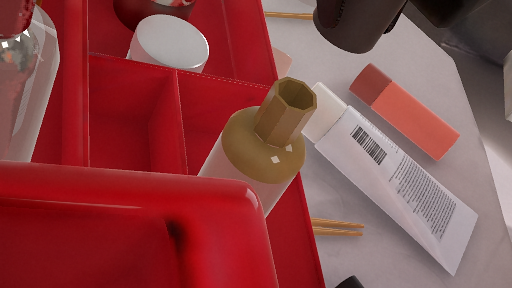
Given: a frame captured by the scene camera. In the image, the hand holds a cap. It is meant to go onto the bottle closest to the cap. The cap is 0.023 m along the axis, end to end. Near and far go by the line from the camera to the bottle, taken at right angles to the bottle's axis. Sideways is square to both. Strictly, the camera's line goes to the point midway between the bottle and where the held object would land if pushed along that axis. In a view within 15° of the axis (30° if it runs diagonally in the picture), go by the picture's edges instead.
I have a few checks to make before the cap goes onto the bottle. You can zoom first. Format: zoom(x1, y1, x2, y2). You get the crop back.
zoom(230, 0, 450, 220)
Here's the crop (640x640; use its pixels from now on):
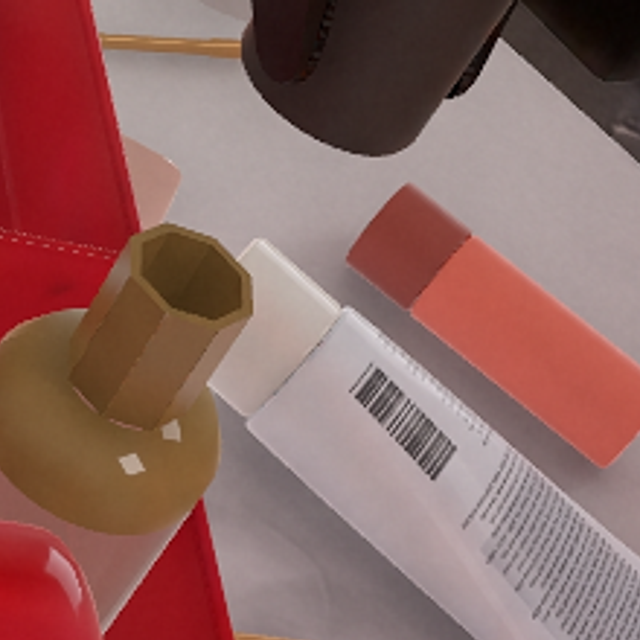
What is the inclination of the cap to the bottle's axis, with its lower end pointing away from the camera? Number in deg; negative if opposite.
-3
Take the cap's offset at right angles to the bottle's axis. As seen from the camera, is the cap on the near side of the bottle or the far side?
near
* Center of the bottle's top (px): (192, 274)
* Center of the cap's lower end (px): (326, 90)
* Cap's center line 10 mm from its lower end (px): (372, 19)
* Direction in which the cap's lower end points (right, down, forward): [-0.41, 0.64, 0.65]
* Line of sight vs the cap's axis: 60 deg
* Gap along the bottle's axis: 37 mm
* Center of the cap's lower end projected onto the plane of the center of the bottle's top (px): (184, 311)
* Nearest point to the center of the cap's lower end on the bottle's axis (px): (331, 53)
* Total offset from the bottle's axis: 7 mm
